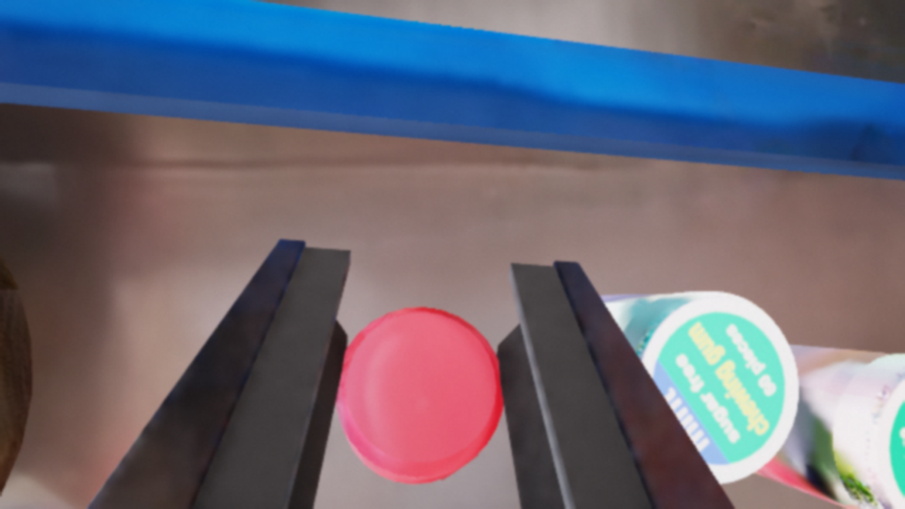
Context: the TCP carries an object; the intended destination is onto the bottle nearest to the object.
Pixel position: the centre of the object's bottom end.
(416, 405)
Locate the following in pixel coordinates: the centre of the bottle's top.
(435, 425)
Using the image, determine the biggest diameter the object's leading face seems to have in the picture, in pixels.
151 px
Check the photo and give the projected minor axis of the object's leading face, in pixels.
148 px
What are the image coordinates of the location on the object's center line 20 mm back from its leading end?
(422, 383)
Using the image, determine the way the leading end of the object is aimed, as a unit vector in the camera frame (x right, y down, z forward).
[-0.10, 0.40, 0.91]
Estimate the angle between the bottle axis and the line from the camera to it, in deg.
15.7°
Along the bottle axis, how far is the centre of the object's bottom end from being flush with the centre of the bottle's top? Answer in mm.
14.5 mm
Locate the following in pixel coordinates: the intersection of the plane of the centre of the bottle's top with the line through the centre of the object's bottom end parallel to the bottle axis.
(404, 394)
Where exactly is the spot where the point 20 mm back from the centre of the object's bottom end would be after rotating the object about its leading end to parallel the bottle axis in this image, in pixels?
(436, 424)
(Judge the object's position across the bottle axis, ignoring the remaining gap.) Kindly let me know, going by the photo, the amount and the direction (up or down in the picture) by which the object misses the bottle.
Up, 6.9 mm
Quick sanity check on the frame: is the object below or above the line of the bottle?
Above
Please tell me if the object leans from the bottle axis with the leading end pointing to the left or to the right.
Right
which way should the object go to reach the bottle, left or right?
right
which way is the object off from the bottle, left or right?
left
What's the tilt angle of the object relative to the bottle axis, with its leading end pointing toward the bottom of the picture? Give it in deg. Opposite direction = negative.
19.3
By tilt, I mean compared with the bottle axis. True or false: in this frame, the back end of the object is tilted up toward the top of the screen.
True
